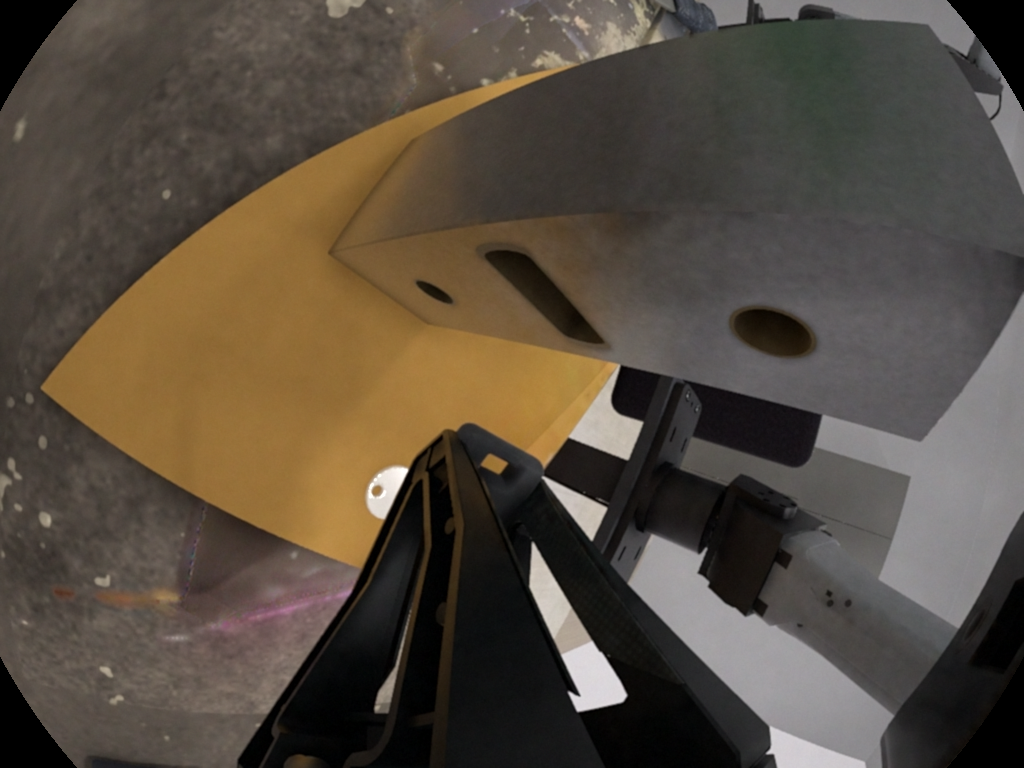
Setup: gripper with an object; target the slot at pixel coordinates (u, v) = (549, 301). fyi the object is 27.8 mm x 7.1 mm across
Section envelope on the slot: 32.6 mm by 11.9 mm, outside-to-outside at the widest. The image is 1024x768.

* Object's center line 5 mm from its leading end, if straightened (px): (500, 463)
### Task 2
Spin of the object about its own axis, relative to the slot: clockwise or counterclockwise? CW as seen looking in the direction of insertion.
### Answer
Counterclockwise
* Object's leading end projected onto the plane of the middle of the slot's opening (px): (561, 338)
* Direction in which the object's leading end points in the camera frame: [0.59, -0.80, -0.09]
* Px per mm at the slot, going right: 5.1
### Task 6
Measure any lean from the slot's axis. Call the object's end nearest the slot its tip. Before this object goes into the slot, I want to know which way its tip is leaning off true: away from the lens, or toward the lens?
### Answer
Toward the lens
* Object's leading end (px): (510, 443)
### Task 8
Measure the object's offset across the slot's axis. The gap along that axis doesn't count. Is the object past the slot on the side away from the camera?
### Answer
Yes
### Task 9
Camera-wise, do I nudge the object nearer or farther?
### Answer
nearer
